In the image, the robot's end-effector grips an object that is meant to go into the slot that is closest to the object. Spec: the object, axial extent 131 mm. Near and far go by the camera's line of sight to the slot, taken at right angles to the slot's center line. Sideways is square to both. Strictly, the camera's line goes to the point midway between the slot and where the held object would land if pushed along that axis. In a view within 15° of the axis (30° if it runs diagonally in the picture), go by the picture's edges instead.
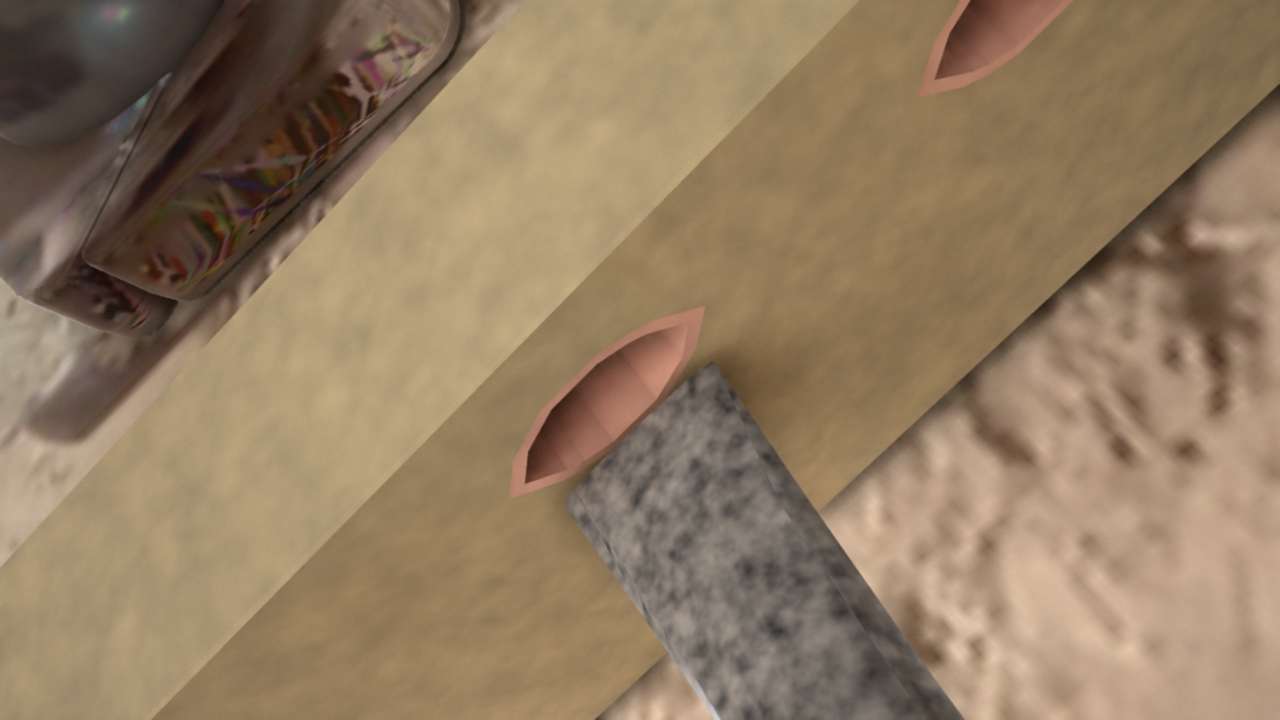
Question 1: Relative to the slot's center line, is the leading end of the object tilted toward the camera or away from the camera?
Away

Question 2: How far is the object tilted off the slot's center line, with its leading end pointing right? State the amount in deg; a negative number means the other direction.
1

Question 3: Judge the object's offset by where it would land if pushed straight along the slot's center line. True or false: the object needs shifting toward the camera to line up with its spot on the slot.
True

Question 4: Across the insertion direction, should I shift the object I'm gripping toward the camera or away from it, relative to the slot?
I should shift it toward the camera.

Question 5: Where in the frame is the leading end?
(636,432)

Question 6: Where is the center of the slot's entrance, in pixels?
(605,404)

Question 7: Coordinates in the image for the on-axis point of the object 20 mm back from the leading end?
(727,563)

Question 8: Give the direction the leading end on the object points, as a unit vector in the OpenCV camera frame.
[-0.47, -0.64, 0.60]

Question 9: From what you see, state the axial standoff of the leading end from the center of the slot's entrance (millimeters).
1.8

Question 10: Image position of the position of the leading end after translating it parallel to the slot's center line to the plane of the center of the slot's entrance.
(628,422)
